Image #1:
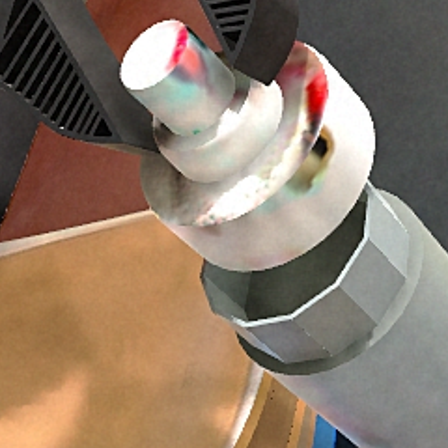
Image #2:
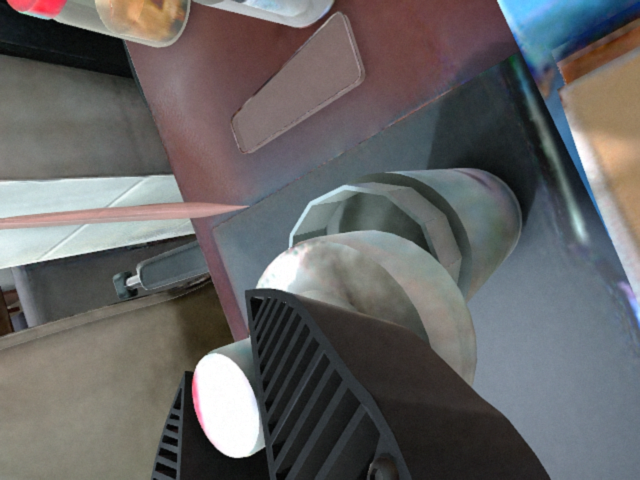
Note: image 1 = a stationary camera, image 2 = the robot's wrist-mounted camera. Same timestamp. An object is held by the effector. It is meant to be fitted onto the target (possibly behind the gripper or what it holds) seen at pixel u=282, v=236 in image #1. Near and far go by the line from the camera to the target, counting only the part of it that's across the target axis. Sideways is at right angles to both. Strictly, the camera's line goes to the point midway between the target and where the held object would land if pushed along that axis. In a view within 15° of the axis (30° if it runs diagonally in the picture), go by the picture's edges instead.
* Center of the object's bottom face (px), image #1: [272, 171]
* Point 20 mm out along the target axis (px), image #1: [240, 194]
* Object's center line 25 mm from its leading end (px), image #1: [223, 122]
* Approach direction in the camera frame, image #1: [0.60, 0.56, 0.57]
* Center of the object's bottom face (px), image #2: [371, 333]
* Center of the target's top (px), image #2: [355, 272]
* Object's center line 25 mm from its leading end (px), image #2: [319, 358]
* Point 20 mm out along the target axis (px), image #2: [321, 288]
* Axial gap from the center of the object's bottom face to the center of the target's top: 0.68 cm
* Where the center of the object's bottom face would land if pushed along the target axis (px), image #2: [381, 325]
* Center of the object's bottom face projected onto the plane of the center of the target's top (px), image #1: [285, 185]
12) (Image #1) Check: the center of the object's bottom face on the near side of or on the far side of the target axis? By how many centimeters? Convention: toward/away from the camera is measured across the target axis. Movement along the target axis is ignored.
Far side, 1.49 cm
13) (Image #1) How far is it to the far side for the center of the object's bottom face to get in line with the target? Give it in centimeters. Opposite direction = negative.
-1.49
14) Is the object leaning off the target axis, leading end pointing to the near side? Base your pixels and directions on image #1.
No
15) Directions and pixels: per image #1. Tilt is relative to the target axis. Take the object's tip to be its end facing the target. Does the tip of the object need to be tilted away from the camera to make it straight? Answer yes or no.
no
